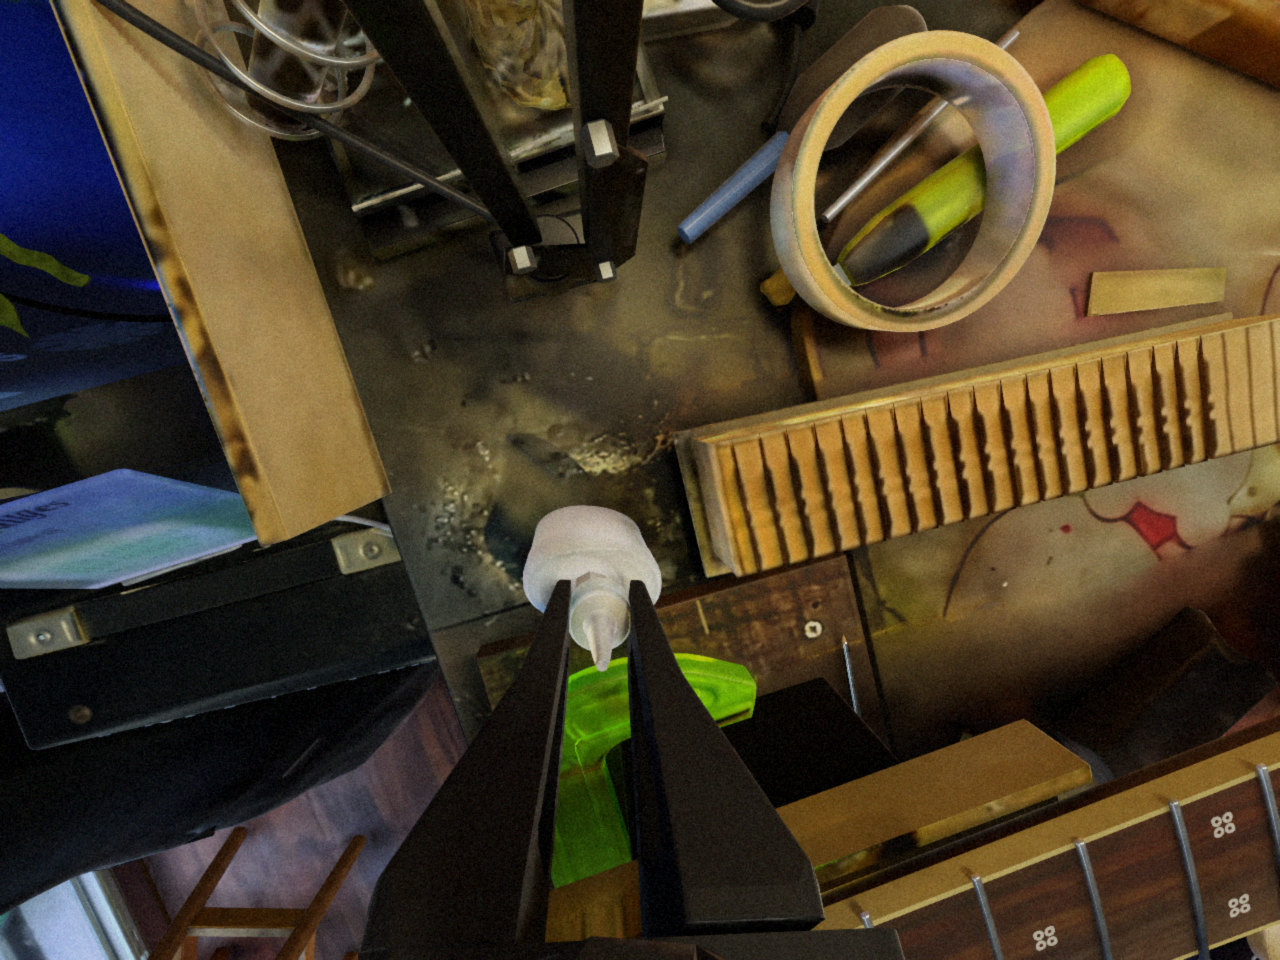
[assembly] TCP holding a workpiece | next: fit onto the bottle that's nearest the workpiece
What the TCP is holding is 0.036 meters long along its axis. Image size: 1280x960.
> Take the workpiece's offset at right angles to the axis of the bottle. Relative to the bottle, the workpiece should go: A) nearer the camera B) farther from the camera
B
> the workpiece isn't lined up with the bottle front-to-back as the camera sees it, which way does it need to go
back, away from the camera
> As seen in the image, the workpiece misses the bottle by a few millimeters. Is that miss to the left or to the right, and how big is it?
To the right, 1.8 mm
